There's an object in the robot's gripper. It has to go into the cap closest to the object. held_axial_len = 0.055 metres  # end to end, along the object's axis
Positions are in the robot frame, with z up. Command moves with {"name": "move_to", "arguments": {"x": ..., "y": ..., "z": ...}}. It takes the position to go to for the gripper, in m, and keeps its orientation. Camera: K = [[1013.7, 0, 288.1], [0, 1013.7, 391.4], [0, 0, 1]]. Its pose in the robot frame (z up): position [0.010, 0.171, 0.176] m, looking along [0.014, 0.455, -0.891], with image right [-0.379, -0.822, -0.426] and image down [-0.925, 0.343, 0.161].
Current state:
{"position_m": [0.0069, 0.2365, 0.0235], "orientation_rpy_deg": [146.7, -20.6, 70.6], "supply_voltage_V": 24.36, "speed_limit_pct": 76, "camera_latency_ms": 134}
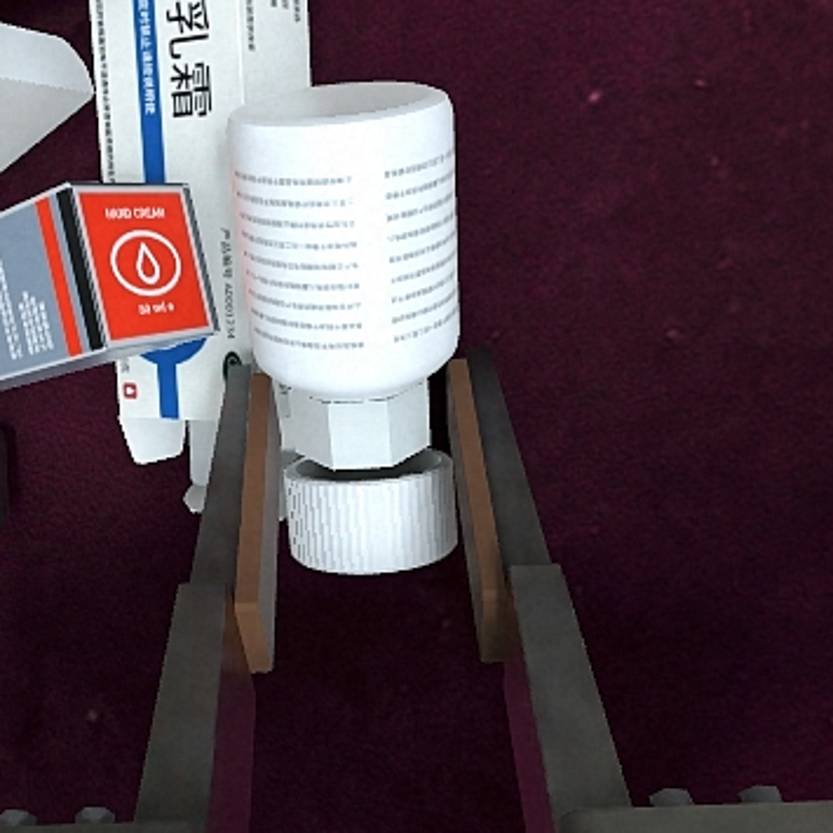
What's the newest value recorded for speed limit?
76%
